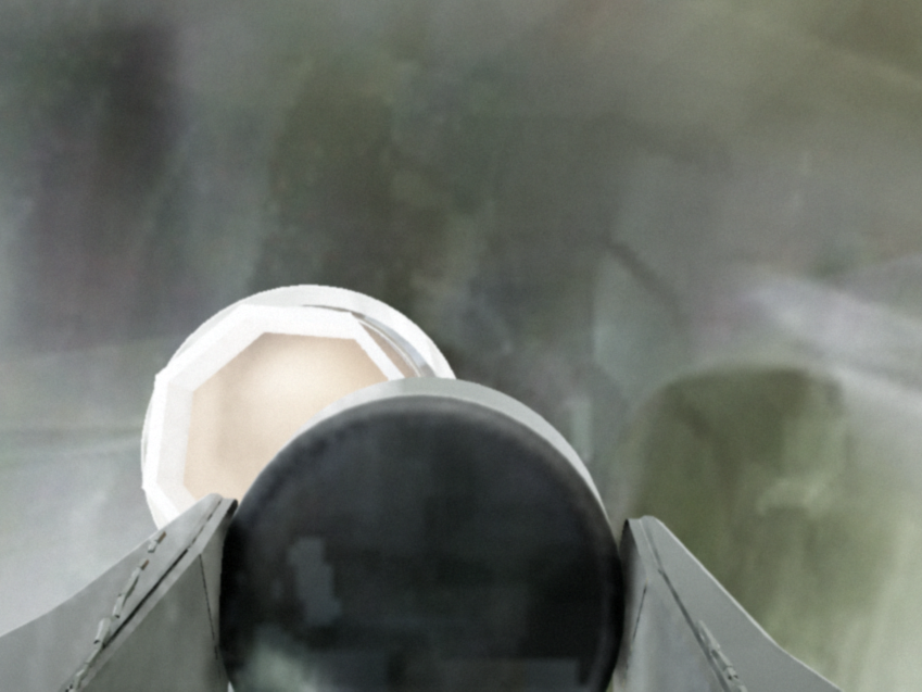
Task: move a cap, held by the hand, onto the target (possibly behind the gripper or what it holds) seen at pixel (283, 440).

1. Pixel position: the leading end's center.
(426, 562)
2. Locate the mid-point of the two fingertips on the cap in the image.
(428, 490)
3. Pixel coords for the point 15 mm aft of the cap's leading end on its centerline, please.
(420, 595)
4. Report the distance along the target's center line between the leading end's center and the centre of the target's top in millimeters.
Unclear when looking along the axis: about 0 to 17 mm. A look from the side would help.
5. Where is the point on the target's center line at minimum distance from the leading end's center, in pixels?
(270, 437)
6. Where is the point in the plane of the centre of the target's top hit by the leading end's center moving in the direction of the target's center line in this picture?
(429, 557)
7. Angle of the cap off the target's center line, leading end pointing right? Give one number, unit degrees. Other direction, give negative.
0.8
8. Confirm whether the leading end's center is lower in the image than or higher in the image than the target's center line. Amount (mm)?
Lower, 12.3 mm
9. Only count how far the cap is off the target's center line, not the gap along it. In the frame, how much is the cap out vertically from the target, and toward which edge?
12.3 mm, toward the bottom edge
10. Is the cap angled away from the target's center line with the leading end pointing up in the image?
Yes
